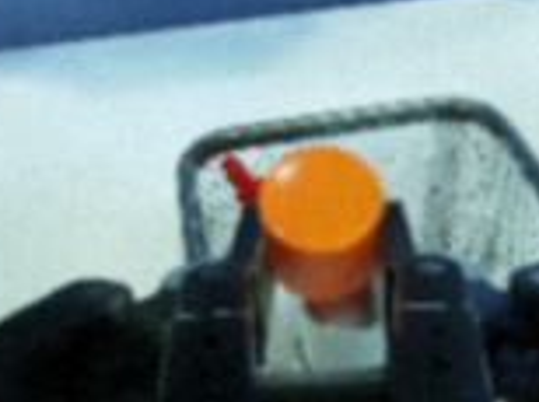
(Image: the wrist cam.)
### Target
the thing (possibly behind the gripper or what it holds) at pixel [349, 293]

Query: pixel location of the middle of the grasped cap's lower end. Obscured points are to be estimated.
(323, 248)

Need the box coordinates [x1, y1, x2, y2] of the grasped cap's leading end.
[267, 200, 380, 301]

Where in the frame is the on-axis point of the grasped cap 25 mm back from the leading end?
(320, 196)

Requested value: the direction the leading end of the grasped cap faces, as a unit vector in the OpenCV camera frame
[0.01, 0.52, 0.85]

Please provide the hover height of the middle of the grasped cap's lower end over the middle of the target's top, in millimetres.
8.4 mm

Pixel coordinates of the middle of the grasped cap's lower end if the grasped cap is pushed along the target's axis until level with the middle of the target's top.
(324, 274)

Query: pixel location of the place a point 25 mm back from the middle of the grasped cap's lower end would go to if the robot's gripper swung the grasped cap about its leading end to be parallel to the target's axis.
(320, 165)

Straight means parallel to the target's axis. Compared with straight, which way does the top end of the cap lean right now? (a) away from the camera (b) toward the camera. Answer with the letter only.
b

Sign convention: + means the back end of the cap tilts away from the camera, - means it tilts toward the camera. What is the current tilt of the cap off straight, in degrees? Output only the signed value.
-20.9

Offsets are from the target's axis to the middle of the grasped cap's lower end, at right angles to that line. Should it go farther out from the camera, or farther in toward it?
Farther in toward the camera, 7.0 mm.

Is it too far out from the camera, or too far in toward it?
Too far out from the camera, 7.0 mm.
